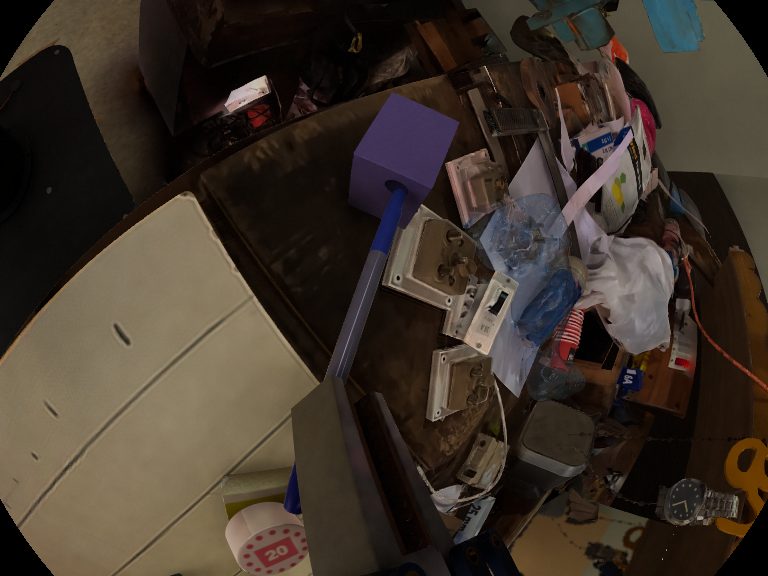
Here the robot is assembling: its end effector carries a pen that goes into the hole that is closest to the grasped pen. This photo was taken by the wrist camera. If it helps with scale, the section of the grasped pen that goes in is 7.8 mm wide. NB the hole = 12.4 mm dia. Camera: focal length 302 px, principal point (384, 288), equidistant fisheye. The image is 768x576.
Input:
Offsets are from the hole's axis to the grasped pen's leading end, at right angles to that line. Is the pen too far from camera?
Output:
No

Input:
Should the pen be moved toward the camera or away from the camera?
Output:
away from the camera

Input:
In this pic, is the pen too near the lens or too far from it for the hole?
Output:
Too near

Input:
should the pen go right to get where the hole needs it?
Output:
no

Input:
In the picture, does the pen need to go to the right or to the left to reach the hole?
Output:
It needs to go to the left.

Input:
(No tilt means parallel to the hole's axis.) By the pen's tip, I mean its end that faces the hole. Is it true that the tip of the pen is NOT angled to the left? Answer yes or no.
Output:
no

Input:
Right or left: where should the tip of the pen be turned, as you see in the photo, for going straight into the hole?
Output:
right

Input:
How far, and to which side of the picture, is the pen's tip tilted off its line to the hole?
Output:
4° to the left

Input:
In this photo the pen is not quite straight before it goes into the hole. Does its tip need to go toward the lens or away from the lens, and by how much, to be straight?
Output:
Toward the lens, 12°

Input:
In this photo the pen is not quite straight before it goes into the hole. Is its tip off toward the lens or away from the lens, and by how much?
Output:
Away from the lens, 12°
